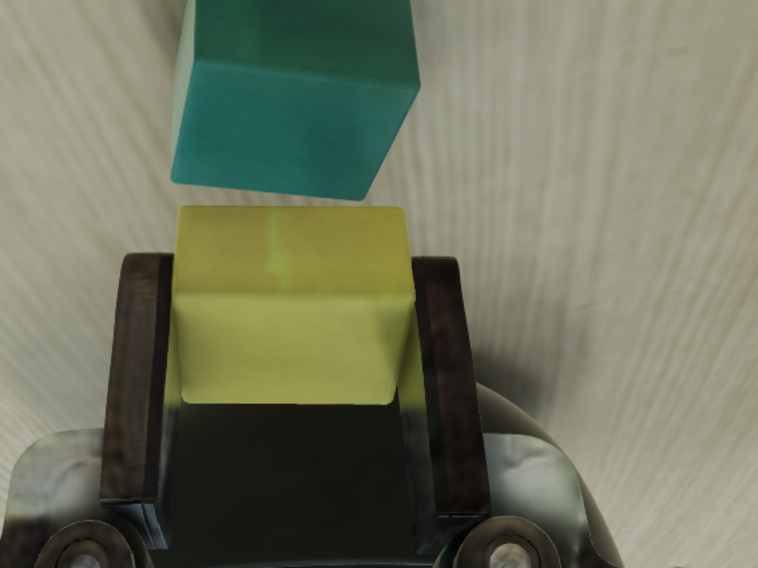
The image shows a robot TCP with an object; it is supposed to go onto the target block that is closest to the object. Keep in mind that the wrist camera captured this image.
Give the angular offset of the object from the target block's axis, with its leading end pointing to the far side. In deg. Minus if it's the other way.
8.2
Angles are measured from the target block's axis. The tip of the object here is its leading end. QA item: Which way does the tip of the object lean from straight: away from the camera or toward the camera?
The tip leans 8.2° away from the camera.
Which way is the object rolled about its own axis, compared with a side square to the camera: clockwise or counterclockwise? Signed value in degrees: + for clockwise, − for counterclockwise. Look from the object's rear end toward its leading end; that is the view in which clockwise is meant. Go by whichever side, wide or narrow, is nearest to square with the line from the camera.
2.7
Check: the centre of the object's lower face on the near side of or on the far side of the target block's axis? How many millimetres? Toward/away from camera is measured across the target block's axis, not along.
4.0 mm to the far side
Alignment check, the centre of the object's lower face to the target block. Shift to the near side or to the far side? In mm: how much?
4.0 mm to the near side
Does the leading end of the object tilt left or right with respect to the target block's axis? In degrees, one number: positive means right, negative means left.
0.4
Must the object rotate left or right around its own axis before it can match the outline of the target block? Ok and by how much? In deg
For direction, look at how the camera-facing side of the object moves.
10.3 degrees right
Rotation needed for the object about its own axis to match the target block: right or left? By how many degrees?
10.3 degrees right
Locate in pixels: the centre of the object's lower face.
(288, 263)
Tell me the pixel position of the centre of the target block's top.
(287, 140)
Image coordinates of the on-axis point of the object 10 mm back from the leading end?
(289, 316)
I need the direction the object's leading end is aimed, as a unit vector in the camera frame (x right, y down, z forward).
[0.01, -0.79, 0.62]
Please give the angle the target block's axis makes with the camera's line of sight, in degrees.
53.0
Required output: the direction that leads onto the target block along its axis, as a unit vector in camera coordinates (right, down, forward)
[-0.01, -0.87, 0.50]
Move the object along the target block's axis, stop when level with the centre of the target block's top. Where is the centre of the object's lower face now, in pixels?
(285, 155)
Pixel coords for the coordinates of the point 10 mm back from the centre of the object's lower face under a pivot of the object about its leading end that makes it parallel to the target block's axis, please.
(290, 321)
